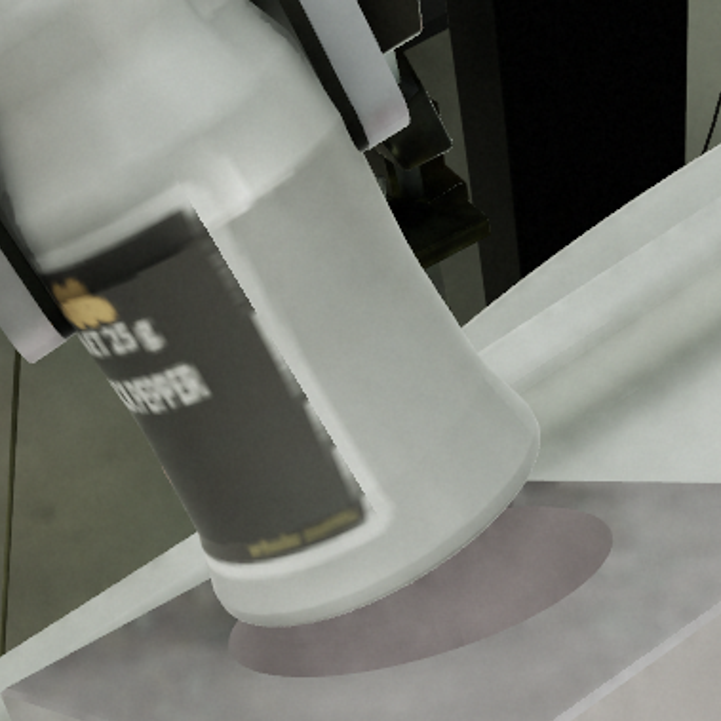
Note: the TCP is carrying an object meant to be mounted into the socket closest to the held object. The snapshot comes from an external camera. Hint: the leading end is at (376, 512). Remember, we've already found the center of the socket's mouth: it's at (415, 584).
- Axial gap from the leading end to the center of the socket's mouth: 9 mm
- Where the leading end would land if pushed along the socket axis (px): (397, 579)
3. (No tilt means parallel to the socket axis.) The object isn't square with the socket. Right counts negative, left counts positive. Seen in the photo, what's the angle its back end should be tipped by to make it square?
-12°
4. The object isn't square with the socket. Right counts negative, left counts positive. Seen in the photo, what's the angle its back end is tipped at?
12°
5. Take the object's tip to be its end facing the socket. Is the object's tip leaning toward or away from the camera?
It's leaning away from the camera.
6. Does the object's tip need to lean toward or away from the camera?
It needs to lean toward the camera.
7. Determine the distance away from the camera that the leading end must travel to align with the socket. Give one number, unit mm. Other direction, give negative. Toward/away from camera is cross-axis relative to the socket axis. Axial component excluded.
-4
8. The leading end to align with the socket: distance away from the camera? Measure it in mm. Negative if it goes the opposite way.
-4
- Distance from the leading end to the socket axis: 4 mm
